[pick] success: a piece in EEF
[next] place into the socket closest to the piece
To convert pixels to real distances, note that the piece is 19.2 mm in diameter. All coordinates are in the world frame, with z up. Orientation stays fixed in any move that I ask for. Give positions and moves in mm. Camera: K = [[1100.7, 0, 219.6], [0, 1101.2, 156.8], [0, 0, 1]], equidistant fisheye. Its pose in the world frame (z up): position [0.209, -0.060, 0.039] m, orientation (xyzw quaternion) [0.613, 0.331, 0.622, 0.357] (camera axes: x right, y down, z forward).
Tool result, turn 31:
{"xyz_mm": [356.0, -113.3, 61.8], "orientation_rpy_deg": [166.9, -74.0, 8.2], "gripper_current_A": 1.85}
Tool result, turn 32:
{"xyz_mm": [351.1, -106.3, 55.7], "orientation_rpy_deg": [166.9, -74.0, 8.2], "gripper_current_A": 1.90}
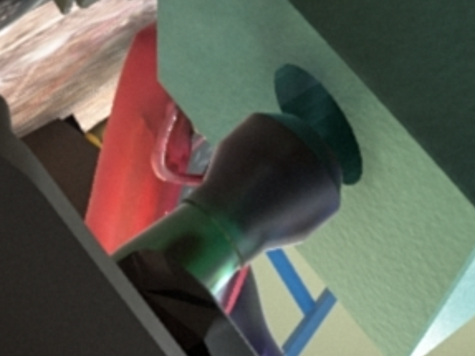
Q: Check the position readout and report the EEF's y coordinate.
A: -106.3
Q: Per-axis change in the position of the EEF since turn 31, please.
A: [-4.9, 7.0, -6.1]
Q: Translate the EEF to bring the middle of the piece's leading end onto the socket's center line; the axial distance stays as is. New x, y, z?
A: [351.5, -106.4, 53.3]
